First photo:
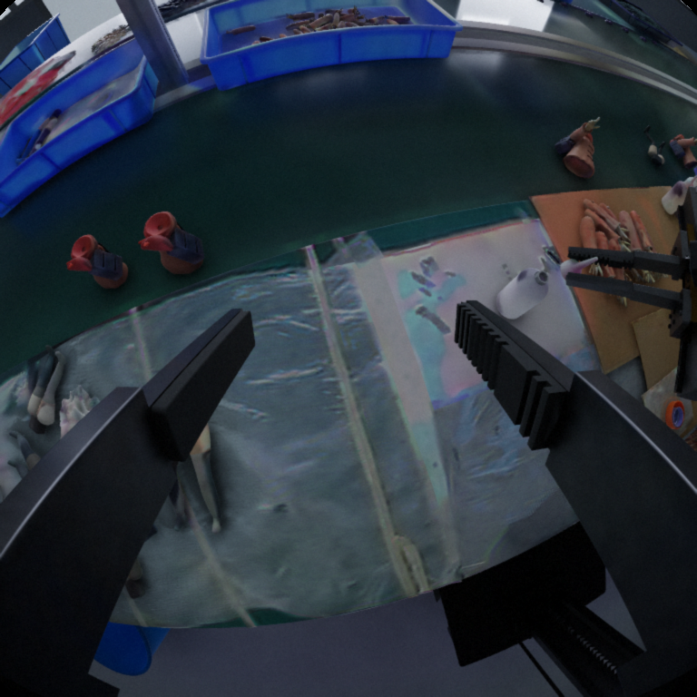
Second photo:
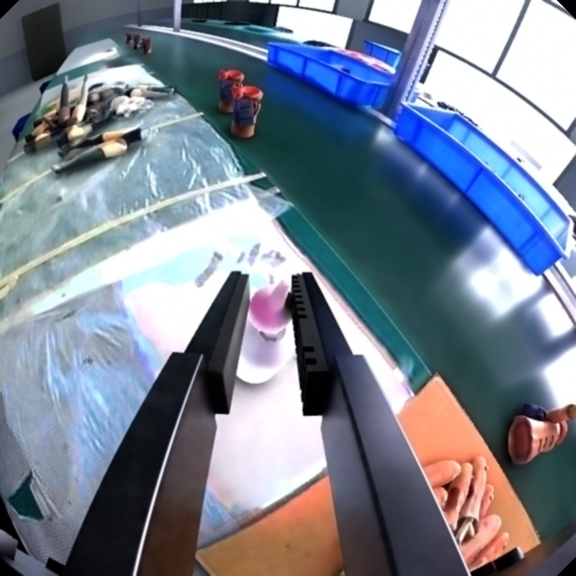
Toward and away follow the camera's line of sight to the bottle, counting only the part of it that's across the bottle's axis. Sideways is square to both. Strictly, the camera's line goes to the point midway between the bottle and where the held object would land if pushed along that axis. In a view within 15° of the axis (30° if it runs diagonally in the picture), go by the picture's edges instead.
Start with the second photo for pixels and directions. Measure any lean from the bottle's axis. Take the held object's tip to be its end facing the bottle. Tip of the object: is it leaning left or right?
Left.

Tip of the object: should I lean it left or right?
Right.

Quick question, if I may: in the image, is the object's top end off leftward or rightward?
It is off 4° rightward.

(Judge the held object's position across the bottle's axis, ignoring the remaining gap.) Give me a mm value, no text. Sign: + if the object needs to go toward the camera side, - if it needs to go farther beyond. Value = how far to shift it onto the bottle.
-7.6

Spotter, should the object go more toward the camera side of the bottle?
No

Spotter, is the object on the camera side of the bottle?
Yes

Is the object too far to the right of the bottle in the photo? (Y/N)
N

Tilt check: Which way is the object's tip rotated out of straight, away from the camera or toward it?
The tip is rotated 12° away from the camera.
